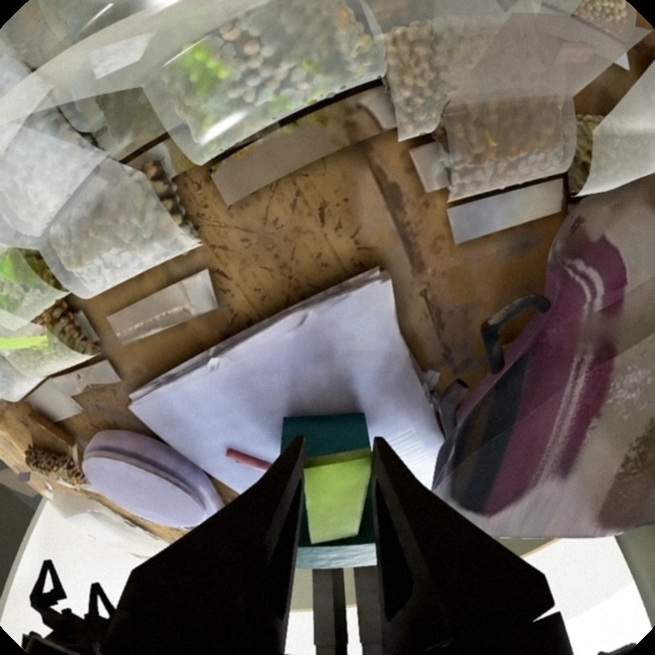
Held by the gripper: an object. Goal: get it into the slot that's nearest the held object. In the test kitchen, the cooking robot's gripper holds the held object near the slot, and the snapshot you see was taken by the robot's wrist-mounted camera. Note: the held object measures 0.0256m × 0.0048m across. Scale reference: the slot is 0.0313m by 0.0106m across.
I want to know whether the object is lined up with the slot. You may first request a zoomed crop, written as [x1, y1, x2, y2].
[220, 420, 380, 580]
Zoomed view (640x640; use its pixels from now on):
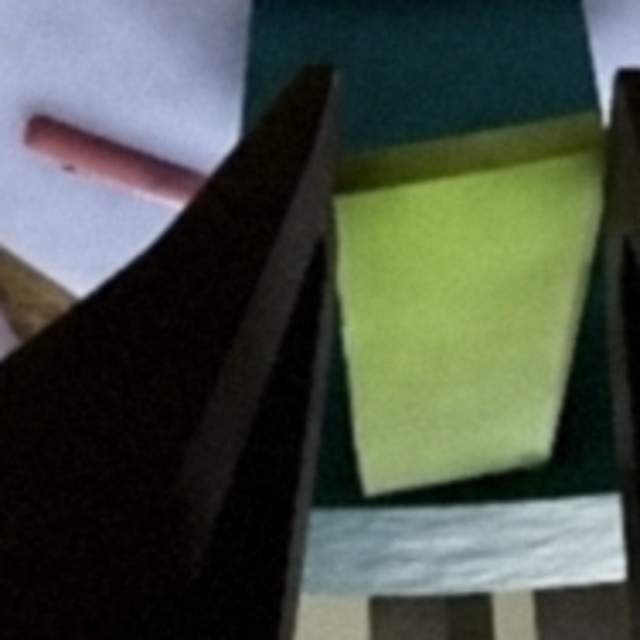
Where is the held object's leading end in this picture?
(453, 464)
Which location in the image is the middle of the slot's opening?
(469, 439)
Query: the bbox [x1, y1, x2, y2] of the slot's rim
[355, 399, 586, 476]
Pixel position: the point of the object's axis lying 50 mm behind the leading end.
(462, 294)
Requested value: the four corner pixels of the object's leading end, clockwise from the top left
(358, 466), (539, 431), (548, 459), (364, 496)
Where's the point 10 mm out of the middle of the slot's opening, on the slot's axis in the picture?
(470, 413)
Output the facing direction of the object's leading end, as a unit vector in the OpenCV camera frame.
[0.00, 0.87, 0.49]
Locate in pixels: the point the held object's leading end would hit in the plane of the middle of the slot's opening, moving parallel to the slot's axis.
(453, 466)
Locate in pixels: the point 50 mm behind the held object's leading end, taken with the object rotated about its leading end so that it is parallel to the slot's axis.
(456, 301)
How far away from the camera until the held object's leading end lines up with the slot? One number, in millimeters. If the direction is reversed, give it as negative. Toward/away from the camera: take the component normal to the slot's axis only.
4.3
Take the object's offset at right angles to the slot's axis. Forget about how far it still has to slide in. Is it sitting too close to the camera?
Yes
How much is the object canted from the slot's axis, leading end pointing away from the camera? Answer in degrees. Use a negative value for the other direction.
-1
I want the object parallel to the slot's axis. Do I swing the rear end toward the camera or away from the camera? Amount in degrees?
toward, 1°
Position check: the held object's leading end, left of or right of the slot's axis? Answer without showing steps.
left
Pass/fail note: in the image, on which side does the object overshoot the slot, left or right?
Left
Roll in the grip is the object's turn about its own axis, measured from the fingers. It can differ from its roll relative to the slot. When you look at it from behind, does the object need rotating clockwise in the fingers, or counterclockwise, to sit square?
clockwise
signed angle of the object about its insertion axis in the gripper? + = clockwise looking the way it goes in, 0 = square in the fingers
-14°
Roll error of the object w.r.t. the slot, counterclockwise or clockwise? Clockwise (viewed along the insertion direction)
counterclockwise
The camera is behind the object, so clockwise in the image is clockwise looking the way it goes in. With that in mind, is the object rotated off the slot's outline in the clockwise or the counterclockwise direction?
It's rotated off in the counterclockwise direction.
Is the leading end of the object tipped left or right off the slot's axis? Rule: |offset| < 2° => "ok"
ok
